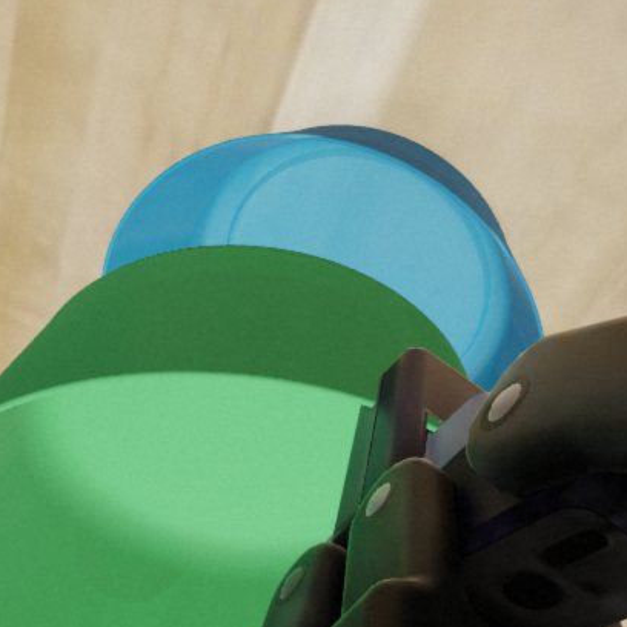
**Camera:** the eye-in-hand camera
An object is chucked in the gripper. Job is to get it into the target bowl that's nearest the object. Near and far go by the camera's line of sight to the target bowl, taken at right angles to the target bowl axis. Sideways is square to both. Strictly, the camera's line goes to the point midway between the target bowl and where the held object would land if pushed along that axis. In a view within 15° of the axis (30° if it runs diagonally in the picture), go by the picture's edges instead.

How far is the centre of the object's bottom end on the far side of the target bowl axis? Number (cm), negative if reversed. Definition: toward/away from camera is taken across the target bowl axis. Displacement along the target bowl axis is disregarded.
-0.45
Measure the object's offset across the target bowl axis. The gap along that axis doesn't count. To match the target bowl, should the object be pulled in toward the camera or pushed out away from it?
Pushed out
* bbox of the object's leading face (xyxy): [36, 240, 469, 540]
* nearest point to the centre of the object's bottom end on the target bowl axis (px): (270, 442)
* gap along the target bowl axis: 3.51 cm
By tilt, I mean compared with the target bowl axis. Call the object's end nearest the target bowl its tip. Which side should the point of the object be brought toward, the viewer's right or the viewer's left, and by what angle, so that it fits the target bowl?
The viewer's right, 16°
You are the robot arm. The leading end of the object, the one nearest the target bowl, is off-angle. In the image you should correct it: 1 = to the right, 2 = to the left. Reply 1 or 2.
1
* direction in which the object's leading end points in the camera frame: [0.02, -0.72, 0.69]
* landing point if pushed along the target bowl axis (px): (300, 339)
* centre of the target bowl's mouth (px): (312, 362)
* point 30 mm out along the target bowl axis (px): (276, 429)
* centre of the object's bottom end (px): (255, 418)
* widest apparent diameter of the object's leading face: 434 px
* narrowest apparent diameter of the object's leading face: 296 px
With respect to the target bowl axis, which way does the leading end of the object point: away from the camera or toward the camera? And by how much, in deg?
toward, 4°
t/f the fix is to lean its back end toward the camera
true
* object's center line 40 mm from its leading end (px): (236, 570)
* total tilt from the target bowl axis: 17°
